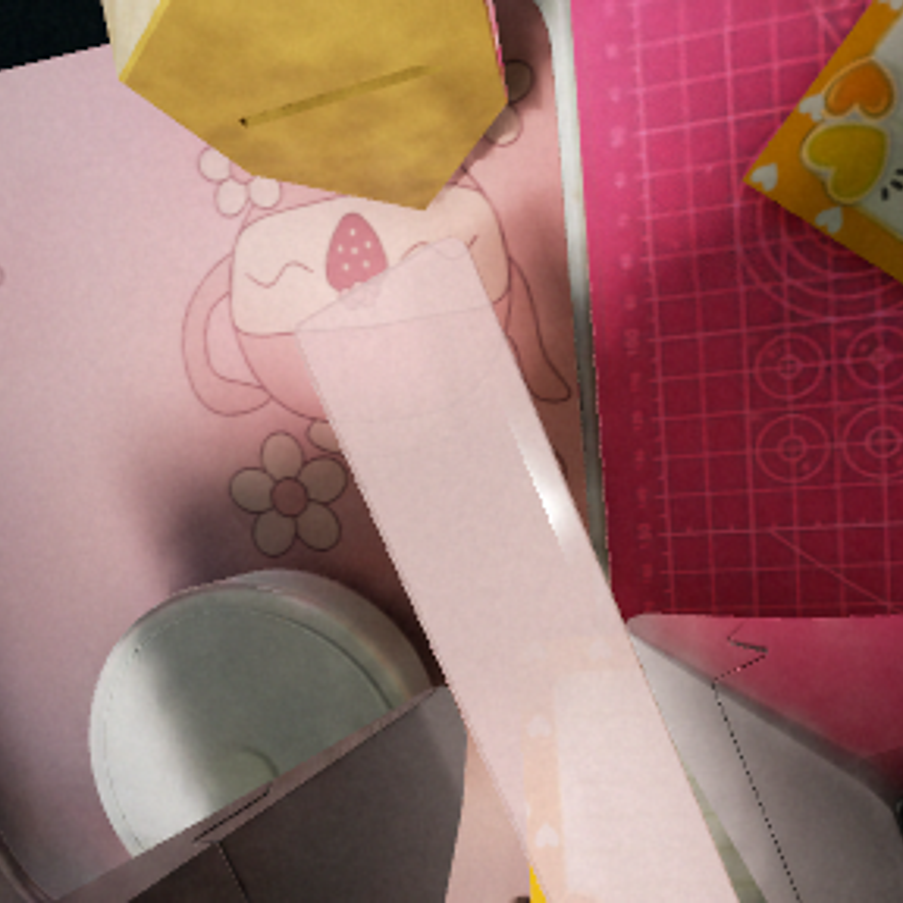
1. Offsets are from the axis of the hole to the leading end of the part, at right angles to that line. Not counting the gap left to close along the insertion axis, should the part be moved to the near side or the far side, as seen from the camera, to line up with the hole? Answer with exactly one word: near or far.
far
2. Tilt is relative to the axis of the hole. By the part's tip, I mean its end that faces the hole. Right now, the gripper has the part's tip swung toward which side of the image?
Left
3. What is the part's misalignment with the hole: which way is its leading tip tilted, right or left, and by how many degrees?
Left, 14 degrees
